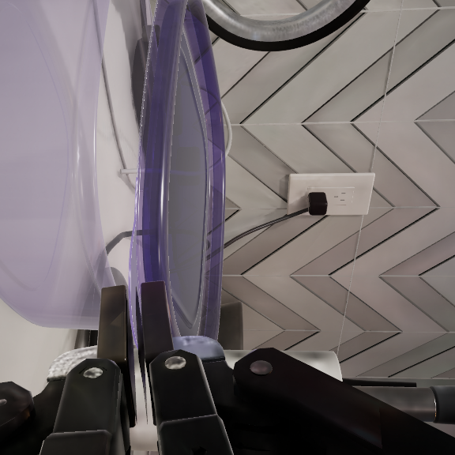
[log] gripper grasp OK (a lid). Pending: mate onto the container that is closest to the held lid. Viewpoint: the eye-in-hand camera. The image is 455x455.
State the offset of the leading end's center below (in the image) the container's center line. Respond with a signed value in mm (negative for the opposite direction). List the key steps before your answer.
Leading end at [184, 194], container at [143, 152]
Gap along the axis ≈ 19.3 mm
Pushed straight on, it lands at [144, 195]
Its miss has a component of 43.4 px toward the bottom of the picture
Scale that way ≈ 2.1 px/mm
Offset = 43.4 / 2.1 = 20.7 mm
Answer: 20.7
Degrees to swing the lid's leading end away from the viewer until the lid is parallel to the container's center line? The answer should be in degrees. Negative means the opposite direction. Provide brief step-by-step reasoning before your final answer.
If it were straight, the lid would be seen about 85° from end-on
It's seen about 80° from end-on
Its rear end leans 85 - 80 = 5° toward the viewer, so its leading end points away from the viewer
Answer: -5
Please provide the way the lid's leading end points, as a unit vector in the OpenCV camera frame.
[-0.98, 0.00, 0.18]
